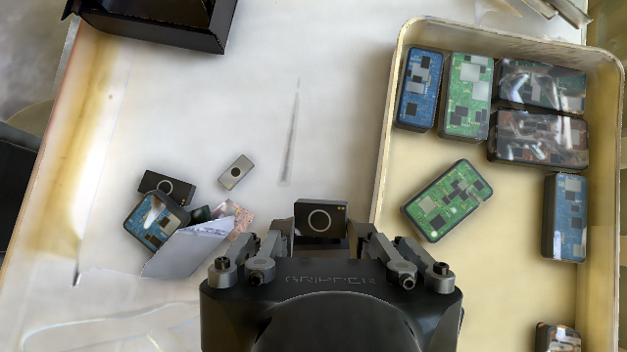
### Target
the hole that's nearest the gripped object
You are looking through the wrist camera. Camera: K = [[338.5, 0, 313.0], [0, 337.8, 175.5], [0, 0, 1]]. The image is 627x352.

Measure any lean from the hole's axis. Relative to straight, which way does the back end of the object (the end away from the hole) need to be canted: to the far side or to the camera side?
Camera side
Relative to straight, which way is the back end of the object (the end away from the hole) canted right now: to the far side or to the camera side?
Far side
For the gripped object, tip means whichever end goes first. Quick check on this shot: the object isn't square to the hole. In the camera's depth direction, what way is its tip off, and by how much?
Toward the camera, 4.4°
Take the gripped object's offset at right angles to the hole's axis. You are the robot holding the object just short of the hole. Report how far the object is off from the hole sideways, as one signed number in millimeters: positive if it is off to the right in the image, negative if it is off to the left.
+5 mm
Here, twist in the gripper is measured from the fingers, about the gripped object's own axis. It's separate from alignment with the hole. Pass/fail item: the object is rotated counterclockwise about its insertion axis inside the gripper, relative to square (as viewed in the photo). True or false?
False
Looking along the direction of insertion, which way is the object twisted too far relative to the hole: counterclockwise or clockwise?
clockwise
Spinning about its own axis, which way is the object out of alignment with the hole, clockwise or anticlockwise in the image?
It's out clockwise.
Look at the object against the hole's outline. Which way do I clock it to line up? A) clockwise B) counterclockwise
B
